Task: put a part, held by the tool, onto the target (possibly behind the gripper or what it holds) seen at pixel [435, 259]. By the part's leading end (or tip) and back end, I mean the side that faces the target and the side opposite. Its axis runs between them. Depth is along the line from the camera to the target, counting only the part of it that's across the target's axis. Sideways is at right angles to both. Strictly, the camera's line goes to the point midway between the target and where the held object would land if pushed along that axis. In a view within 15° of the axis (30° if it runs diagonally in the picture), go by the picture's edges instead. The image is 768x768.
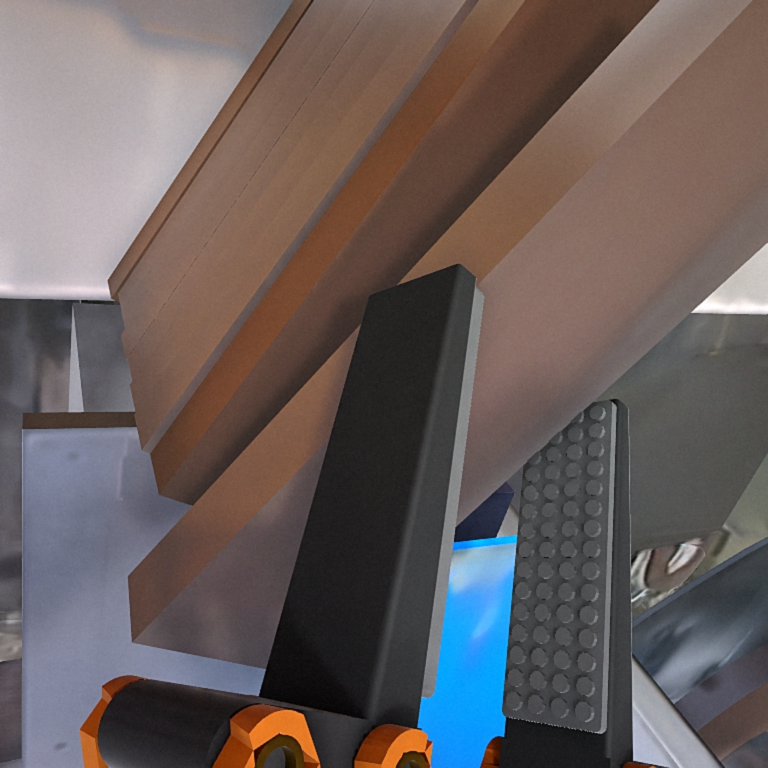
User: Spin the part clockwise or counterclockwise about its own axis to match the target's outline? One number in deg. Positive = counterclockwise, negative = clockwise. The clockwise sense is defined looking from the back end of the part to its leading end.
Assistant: +2
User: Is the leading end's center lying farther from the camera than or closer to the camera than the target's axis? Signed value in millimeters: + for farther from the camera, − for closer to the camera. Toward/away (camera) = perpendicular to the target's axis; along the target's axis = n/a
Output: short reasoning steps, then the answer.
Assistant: Leading end at x=457, y=347, target at x=435, y=259
Gap along the axis ≈ 29.8 mm
Pushed straight on, it lands at x=401, y=289
Its miss has a component of 4.9 px closer to the camera
Scale that way ≈ 3.34 px/mm
Offset = 4.9 / 3.34 = 1.5 mm
So: -1.5
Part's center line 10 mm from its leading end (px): x=477, y=374
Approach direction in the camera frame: [-0.38, -0.52, 0.77]
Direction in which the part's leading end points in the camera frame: [-0.32, -0.60, 0.74]
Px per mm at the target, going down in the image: 4.2
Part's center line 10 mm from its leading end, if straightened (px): x=480, y=370
